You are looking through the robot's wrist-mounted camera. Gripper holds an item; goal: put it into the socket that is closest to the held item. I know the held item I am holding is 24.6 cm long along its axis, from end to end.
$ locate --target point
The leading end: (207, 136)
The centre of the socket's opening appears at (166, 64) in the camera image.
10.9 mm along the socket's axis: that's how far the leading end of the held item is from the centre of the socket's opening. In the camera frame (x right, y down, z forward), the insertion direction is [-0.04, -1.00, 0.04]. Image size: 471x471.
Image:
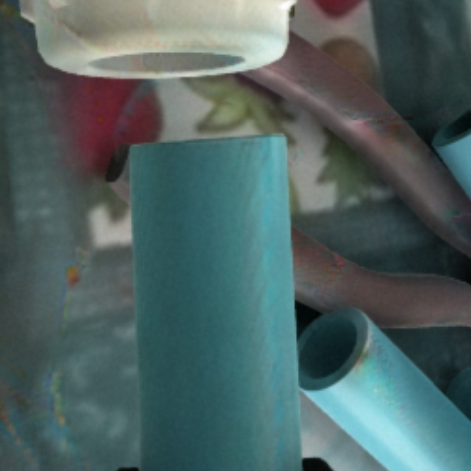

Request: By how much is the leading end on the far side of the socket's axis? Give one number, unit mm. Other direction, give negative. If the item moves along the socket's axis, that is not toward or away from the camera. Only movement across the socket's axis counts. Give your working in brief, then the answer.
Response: Leading end at (207, 136), socket at (166, 64)
Gap along the axis ≈ 10.9 mm
Pushed straight in, it lands at (203, 54)
Its miss has a component of 7.8 px closer to the camera
Scale that way ≈ 1.07 px/mm
Offset = 7.8 / 1.07 = 7.3 mm
Final answer: -7.3
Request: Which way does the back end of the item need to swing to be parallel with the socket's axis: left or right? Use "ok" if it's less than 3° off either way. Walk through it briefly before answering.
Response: Leading end at (207, 136)
30 mm back along its center line: (216, 363)
If it were straight, that would be at (216, 362)
The difference has a component of 0.2 px left
At about 7.58 px/mm, that's 0.2 / 7.58 = 0.0 mm
Its back end leans asin(0.0 / 30) = 0° that way
Final answer: ok
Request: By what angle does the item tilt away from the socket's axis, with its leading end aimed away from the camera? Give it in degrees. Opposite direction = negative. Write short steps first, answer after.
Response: Leading end at (207, 136)
30 mm back along its center line: (216, 363)
If it were straight, that would be at (216, 362)
The difference has a component of 0.8 px closer to the camera
At about 1.93 px/mm, that's 0.8 / 1.93 = 0.4 mm
Its back end leans asin(0.4 / 30) = 1° that way, so its leading end points farther from the camera
Final answer: +1
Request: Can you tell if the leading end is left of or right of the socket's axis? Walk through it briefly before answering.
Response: Leading end at (207, 136), socket at (166, 64)
Gap along the axis ≈ 10.9 mm
Pushed straight in, it lands at (203, 54)
Its miss has a component of 37.9 px right
Scale that way ≈ 7.21 px/mm
Offset = 37.9 / 7.21 = 5.3 mm
Final answer: right
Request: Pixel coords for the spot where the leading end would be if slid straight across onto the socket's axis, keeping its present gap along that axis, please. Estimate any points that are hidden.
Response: (169, 140)
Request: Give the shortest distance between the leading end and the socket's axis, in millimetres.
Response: 9.0
